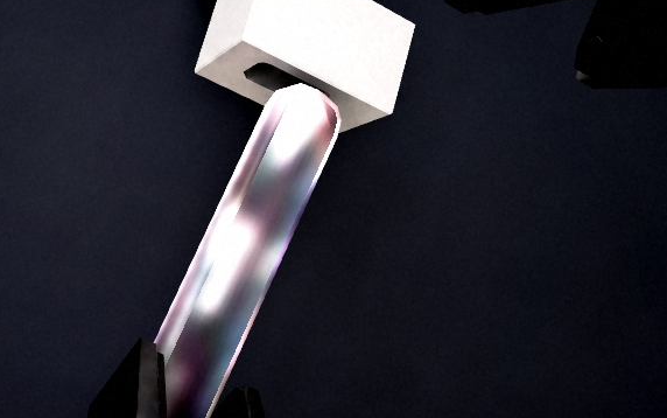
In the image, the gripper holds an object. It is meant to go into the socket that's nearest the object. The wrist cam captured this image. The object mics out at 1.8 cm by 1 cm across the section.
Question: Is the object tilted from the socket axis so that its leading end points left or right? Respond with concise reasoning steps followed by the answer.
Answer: Leading end at (314, 92)
50 mm back along its center line: (228, 279)
If it were straight, that would be at (258, 288)
The difference has a component of 32.0 px left
At about 4.32 px/mm, that's 32.0 / 4.32 = 7.4 mm
Its back end leans asin(7.4 / 50) = 9° that way, so its leading end points right
Answer: Right

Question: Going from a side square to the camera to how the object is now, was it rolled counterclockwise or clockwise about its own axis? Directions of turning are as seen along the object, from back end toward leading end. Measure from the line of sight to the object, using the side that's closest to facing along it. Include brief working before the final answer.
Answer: Across its leading end, its midline runs from (294, 80) to (333, 105)
Square to the camera, that would run from (291, 82) to (337, 103)
So it's rolled about 23° clockwise
Answer: Clockwise

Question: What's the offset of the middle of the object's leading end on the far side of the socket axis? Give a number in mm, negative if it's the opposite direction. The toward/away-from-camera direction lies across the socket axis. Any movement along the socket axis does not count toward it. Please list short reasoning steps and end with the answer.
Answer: Leading end at (314, 92), socket at (285, 85)
Gap along the axis ≈ 3.1 mm
Pushed straight in, it lands at (317, 81)
Its miss has a component of 12.2 px towards the camera
Scale that way ≈ 1.69 px/mm
Offset = 12.2 / 1.69 = 7.2 mm
Answer: -7.2

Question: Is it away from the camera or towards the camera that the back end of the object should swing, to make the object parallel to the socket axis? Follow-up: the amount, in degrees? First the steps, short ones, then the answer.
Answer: If it were straight, the object would be seen about 66° from end-on
It's seen about 70° from end-on
Its back end leans 70 - 66 = 4° away from the camera, so its leading end points towards the camera
Answer: 4° towards

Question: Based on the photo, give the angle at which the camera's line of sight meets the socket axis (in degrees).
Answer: 66

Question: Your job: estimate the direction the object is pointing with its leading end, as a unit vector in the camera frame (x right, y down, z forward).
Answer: [0.42, -0.90, 0.14]

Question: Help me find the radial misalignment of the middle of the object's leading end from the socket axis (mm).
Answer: 10.3
